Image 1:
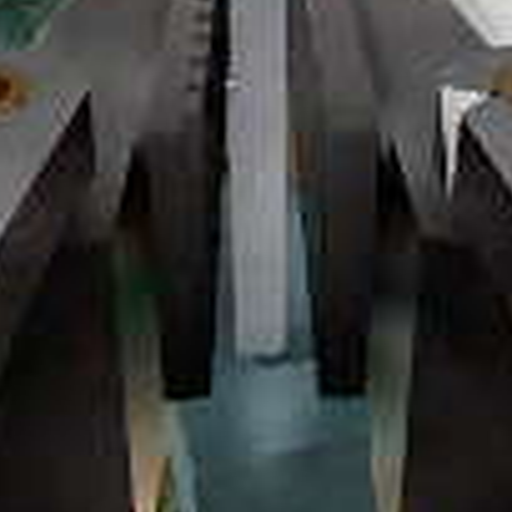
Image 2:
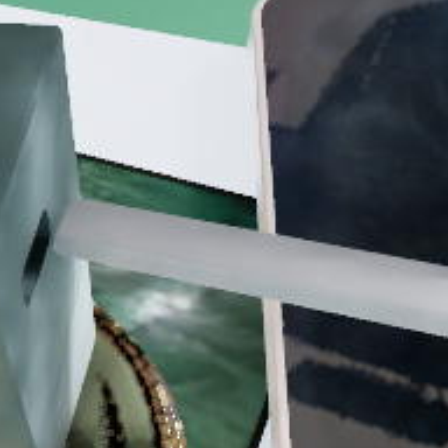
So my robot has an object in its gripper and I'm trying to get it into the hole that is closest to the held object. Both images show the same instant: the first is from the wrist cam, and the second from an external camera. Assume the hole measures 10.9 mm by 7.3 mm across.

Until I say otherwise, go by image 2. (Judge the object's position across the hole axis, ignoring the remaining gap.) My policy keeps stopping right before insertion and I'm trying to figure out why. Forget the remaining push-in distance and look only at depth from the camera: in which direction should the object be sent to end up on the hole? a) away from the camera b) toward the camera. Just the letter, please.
b

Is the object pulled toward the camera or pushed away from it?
pushed

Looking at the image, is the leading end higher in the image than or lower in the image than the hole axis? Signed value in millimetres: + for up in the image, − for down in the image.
4

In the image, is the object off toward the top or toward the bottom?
Top

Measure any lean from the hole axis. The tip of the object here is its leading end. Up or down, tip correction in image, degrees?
Down 3°

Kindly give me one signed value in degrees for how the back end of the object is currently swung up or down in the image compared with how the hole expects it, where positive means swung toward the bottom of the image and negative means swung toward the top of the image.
+3°

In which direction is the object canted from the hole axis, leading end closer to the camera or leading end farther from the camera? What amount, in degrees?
closer, 3°

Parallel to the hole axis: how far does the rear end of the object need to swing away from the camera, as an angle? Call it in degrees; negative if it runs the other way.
-3
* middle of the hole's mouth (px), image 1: (286, 346)
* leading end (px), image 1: (259, 347)
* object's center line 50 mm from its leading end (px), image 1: (257, 27)
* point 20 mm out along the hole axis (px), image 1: (287, 240)
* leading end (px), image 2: (60, 224)
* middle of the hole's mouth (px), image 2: (36, 258)
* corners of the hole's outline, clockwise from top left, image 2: (45, 202), (51, 236), (27, 312), (19, 281)
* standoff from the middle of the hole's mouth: 2 mm
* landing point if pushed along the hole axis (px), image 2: (45, 222)
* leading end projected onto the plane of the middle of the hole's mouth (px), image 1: (259, 356)
